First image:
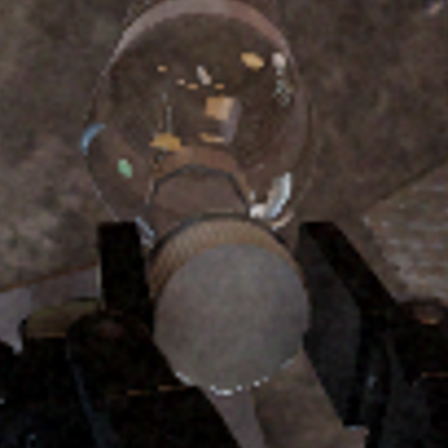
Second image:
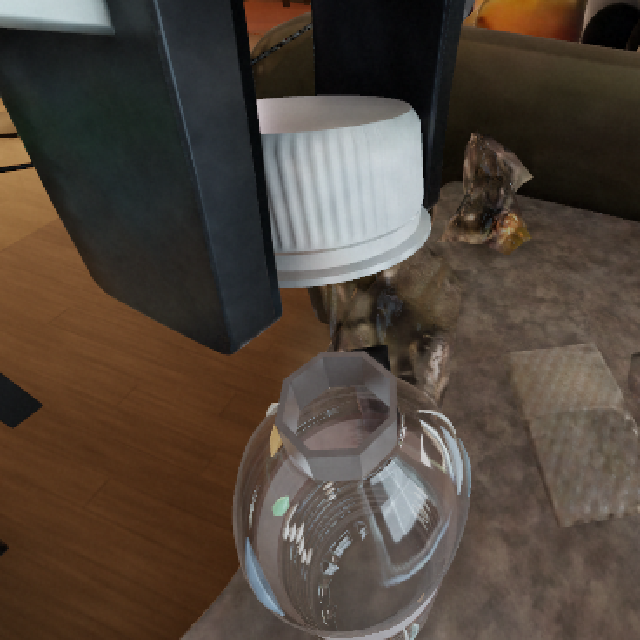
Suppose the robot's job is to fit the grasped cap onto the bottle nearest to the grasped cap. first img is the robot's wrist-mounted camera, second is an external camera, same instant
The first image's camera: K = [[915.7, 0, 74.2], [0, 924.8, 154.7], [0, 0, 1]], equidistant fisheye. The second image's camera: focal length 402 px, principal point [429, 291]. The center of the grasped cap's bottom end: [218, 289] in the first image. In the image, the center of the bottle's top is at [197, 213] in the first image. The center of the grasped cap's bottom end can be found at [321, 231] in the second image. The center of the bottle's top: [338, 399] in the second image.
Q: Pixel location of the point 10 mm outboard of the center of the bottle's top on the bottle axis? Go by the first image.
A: [196, 232]
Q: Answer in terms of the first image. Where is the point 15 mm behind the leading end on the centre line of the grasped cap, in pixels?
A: [232, 318]
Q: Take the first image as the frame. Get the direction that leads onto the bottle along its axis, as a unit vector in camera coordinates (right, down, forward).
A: [0.14, -0.35, 0.93]
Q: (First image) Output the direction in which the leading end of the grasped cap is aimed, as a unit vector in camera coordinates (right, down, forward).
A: [-0.02, -0.19, 0.98]
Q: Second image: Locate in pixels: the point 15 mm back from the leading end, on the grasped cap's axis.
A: [301, 115]
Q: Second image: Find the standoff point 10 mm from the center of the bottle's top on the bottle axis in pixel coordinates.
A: [332, 370]
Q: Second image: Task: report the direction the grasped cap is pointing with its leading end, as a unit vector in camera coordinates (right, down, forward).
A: [0.02, 0.84, 0.54]
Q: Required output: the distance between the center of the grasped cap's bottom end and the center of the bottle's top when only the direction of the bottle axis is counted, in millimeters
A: 37.4 mm
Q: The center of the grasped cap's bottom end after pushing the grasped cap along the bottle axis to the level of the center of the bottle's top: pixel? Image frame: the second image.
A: [345, 377]
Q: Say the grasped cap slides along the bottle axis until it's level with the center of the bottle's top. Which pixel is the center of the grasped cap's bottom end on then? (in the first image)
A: [218, 208]
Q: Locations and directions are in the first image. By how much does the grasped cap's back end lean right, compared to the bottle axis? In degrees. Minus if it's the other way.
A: +9.5
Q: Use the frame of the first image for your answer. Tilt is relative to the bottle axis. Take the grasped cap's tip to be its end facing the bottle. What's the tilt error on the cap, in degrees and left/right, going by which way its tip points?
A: 9.5° left
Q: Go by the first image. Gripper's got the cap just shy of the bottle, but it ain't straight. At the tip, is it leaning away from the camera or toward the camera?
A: Away
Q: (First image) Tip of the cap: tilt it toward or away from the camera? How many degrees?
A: Toward, 9.6°
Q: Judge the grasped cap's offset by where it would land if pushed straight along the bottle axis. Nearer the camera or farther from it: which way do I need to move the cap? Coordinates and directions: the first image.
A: Farther from it.
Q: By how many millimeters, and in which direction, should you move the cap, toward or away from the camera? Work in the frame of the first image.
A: 1.5 mm away from the camera
